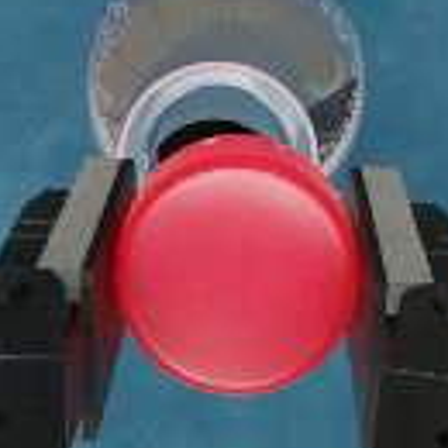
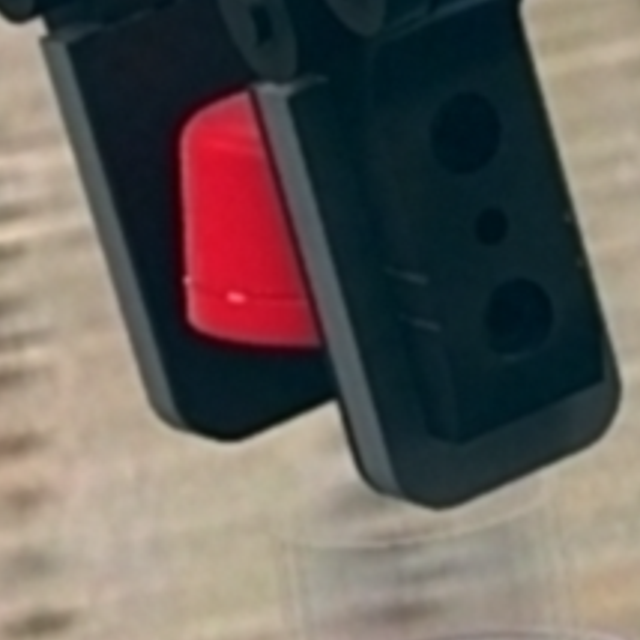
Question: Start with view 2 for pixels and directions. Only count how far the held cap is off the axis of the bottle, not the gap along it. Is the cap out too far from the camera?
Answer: No
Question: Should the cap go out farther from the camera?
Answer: Yes
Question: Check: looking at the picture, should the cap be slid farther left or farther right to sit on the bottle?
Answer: Farther right
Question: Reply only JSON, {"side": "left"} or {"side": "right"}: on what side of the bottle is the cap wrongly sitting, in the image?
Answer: {"side": "left"}
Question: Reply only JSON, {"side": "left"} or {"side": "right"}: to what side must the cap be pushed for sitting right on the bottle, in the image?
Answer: {"side": "right"}
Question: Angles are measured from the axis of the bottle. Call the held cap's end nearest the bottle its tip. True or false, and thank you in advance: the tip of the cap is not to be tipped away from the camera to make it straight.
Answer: False
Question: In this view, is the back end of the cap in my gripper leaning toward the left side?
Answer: No
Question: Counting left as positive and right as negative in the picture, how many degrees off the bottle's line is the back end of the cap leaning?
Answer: -5°
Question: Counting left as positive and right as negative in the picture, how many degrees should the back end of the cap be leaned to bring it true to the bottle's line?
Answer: 5°
